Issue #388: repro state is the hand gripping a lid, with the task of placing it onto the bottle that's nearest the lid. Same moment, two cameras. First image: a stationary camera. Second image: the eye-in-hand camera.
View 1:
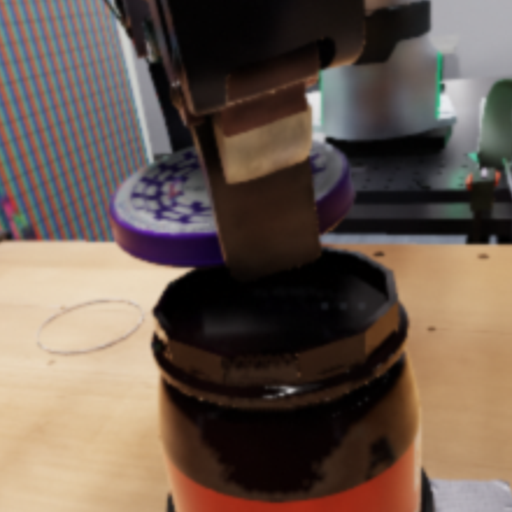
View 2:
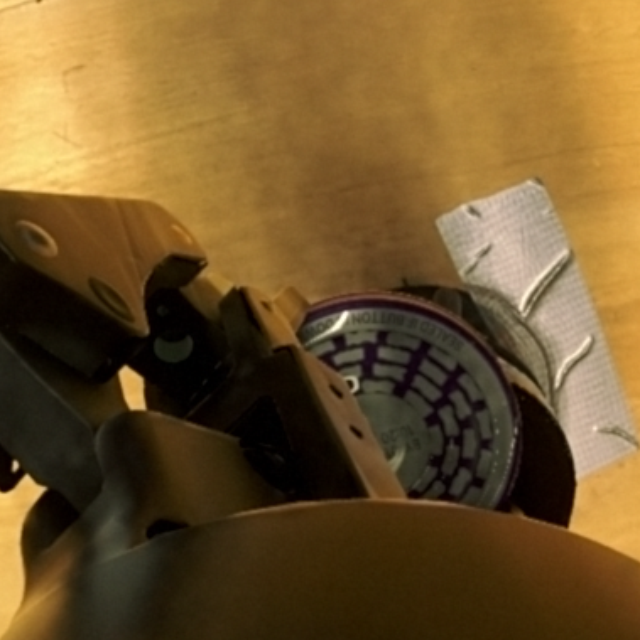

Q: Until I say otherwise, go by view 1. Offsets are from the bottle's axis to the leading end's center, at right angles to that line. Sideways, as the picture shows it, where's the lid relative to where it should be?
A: Too far left
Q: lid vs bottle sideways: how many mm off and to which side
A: 8 mm, left
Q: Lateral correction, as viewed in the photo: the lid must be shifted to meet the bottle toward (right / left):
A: Right
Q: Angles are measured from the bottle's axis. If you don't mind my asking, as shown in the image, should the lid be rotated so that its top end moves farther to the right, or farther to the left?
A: Its top end should move 2° farther to the right.
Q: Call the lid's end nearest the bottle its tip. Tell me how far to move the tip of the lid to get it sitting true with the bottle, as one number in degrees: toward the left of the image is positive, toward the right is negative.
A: 2°
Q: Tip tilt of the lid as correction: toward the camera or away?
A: As correction, the tip should be tilted 6° toward the camera.
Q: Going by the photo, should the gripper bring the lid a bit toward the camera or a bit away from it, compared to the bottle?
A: A bit toward the camera, 28 mm.
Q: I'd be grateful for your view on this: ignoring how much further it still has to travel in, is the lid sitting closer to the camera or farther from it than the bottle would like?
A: farther
